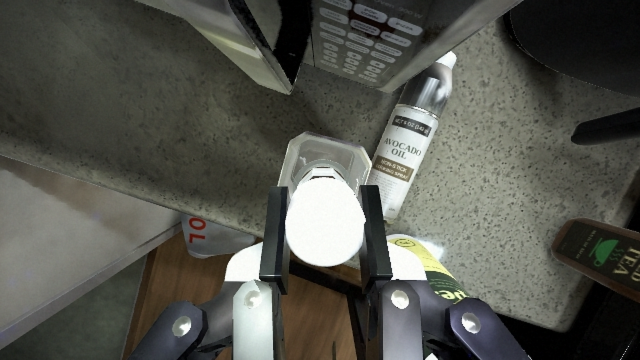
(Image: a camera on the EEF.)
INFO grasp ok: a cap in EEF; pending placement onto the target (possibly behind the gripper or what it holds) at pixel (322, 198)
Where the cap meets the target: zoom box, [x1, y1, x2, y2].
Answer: [250, 150, 370, 270]
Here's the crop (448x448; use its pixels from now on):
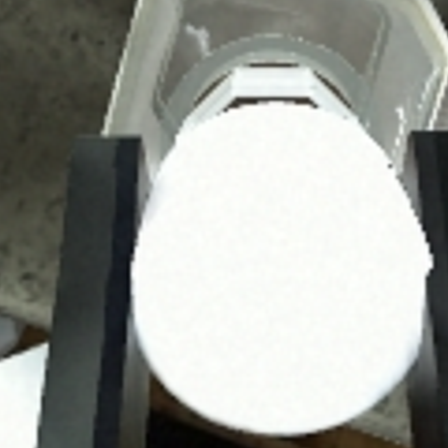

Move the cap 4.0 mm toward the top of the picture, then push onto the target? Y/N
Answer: No. Swing the cap's rear end 3.7° toward the top of the picture, pivoting on its leading end. Then make that move, and slide it straight on.

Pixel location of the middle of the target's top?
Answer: (272, 181)

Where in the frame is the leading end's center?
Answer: (275, 231)

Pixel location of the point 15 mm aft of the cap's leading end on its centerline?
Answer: (279, 280)

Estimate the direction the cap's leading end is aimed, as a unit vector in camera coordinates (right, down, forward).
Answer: [-0.01, -0.22, 0.98]

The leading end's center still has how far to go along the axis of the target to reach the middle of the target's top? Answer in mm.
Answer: Hard to tell when looking along the axis: roughly 7 to 20 mm. A side view would help.

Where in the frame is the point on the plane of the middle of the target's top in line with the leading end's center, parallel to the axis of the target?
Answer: (275, 212)
